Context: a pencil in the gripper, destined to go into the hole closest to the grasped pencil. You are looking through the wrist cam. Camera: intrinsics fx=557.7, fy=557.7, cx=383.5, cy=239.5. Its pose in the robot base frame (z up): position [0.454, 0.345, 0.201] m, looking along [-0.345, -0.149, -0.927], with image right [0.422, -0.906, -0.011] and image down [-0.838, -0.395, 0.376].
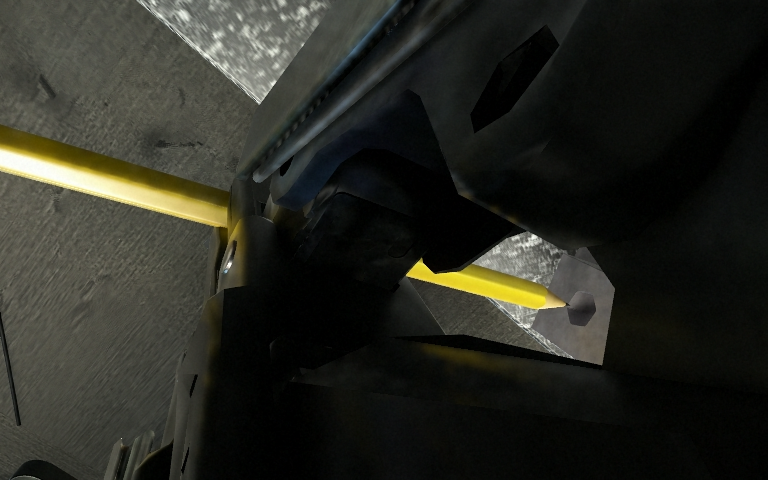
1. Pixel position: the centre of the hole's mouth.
[581, 308]
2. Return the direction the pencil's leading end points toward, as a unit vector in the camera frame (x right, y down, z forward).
[0.82, 0.24, 0.52]
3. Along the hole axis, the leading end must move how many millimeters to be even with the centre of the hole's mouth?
1.6 mm
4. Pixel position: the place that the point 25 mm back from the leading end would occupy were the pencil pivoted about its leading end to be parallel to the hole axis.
[507, 286]
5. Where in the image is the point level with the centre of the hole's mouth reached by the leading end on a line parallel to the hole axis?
[573, 306]
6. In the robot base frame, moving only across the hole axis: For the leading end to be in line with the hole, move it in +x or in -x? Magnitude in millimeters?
+x, 1.4 mm
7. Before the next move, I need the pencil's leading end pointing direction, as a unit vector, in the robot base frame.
[-0.03, -0.92, -0.40]
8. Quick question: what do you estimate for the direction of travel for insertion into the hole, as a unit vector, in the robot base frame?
[0.00, -0.96, -0.29]
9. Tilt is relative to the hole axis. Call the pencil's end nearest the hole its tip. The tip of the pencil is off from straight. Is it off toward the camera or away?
away
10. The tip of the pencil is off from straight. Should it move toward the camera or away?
toward
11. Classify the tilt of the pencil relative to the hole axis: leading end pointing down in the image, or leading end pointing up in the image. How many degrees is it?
up, 1°
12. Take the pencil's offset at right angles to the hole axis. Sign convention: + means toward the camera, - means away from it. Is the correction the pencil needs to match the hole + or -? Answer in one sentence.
The correction is +.
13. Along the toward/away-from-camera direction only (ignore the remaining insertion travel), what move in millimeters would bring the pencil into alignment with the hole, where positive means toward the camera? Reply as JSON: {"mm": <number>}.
{"mm": 3.1}
